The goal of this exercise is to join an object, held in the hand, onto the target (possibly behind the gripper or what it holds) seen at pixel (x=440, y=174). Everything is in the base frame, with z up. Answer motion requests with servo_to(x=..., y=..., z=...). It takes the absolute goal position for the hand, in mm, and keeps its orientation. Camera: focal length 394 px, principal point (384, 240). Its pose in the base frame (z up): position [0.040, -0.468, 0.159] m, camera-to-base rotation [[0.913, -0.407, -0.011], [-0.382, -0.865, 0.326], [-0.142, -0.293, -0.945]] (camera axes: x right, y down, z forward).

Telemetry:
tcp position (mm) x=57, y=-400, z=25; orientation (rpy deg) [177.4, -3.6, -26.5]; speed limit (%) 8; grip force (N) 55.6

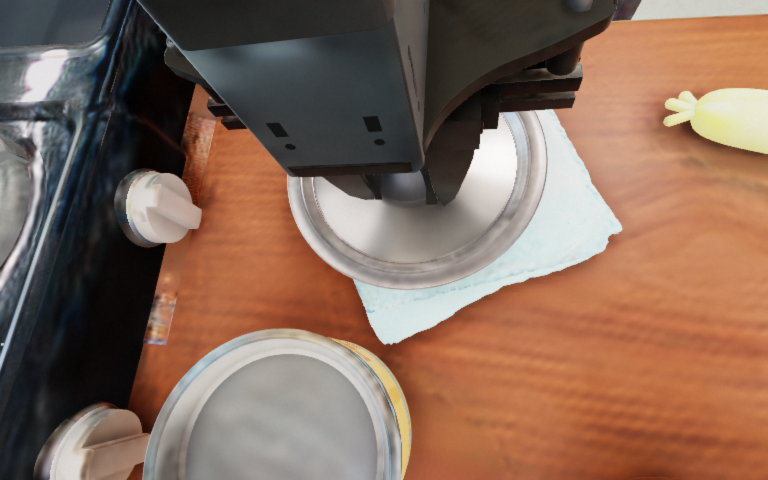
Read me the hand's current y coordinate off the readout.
-400 mm

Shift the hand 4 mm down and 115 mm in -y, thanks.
servo_to(x=57, y=-515, z=21)

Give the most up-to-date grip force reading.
55.6 N

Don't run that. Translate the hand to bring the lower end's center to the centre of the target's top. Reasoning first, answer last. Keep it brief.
Now at x=57, y=-400, z=25
Move by x=11, y=-3, z=-13
x: 57 + 11 = 68
y: -400 - 3 = -403
z: 25 - 13 = 12
Answer: servo_to(x=68, y=-403, z=12)
